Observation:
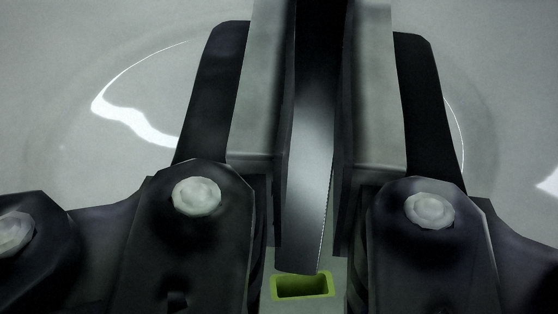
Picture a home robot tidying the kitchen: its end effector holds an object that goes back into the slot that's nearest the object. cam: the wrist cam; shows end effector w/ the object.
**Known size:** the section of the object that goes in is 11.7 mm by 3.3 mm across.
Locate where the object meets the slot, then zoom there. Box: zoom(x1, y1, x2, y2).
zoom(210, 124, 400, 314)
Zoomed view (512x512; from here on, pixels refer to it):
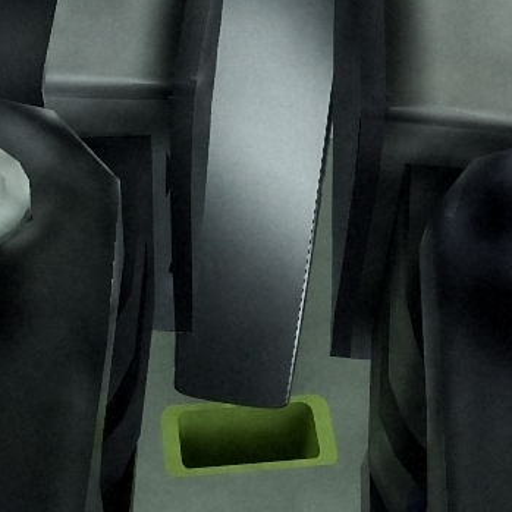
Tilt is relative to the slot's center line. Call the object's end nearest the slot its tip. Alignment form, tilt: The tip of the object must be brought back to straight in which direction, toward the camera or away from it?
The tip must be brought back 4° away from the camera.
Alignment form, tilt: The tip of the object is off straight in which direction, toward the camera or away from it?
The tip is off straight by 4° toward the camera.
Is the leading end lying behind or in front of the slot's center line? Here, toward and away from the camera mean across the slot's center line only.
In front
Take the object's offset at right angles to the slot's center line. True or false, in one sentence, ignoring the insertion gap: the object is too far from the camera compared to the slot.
False, it is not too far from the camera.
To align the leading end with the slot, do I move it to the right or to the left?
Right
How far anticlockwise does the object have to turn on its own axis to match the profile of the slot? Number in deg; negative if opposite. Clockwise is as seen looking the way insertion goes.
14
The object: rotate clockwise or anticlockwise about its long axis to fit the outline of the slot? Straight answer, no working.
Anticlockwise
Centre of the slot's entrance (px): (248, 434)
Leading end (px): (232, 391)
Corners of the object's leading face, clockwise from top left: (177, 370), (291, 386), (288, 412), (172, 395)
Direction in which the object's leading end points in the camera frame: [-0.03, 0.76, 0.65]
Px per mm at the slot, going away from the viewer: 7.8
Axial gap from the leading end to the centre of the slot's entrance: 23.7 mm
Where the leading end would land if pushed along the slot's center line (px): (224, 509)
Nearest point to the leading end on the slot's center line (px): (258, 312)
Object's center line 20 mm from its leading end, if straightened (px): (240, 263)
